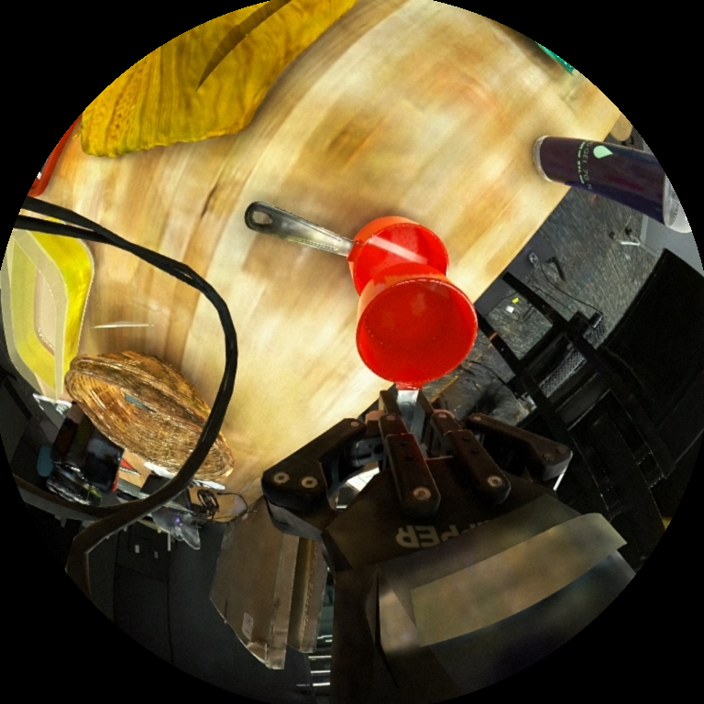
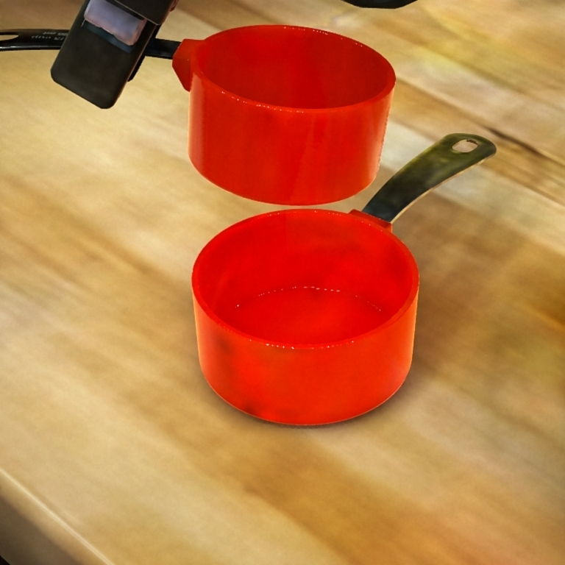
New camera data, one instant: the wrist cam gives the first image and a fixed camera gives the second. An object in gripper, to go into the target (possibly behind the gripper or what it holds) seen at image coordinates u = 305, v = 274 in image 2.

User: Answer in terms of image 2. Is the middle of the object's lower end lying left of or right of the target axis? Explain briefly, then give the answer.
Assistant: Leading end at (282, 161), target at (305, 274)
Gap along the axis ≈ 37.2 mm
Pushed straight in, it lands at (283, 256)
Its miss has a component of 21.4 px left
Scale that way ≈ 3.1 px/mm
Offset = 21.4 / 3.1 = 6.9 mm
Answer: left
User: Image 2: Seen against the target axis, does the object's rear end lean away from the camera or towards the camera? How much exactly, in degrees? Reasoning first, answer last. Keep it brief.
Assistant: Leading end at (282, 161)
30 mm back along its center line: (292, 72)
If it were straight, that would be at (281, 77)
The difference has a component of 5.9 px away from the camera
At about 1.73 px/mm, that's 5.9 / 1.73 = 3.4 mm
Its rear end leans asin(3.4 / 30) = 7° that way, so its leading end points towards the camera
Answer: away, 7°
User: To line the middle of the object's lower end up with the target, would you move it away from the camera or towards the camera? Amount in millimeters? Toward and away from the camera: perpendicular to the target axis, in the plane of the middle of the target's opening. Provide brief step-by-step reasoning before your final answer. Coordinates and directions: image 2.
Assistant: Image 2: leading end at (282, 161), target at (305, 274)
Image 1: leading end at (407, 309), target at (403, 272)
Let g be the gap along the axis, d the offset away from image 2's camera, and s the offset to the right in image 2
s ≈ -6.9 mm
In image 2 it looks 35.2 mm out along the axis: 0.79 g + 0.62 d + 0.01 s = 35.2
In image 1 it looks -11.7 mm across the axis (right is positive): -0.86 d + 0.51 s = -11.7
Solving: g = 37.2 mm, d = 9.5 mm
Answer: towards, 9.5 mm
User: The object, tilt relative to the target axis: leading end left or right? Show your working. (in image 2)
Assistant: Leading end at (282, 161)
30 mm back along its center line: (292, 72)
If it were straight, that would be at (281, 77)
The difference has a component of 10.9 px right
At about 3.33 px/mm, that's 10.9 / 3.33 = 3.3 mm
Its rear end leans asin(3.3 / 30) = 6° that way, so its leading end points left
Answer: left
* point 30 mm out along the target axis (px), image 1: (418, 291)
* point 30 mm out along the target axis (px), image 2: (305, 197)
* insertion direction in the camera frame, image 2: [0.01, 0.78, 0.62]
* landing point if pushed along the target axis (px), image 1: (391, 283)
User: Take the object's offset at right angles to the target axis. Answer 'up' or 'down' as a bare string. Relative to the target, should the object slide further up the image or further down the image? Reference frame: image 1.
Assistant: up
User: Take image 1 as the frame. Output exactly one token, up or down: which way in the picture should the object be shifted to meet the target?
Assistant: up
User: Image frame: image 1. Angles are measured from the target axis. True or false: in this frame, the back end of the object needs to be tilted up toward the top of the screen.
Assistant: False
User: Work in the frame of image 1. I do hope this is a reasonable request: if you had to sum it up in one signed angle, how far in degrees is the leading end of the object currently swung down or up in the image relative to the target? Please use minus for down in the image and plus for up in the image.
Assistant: -5°
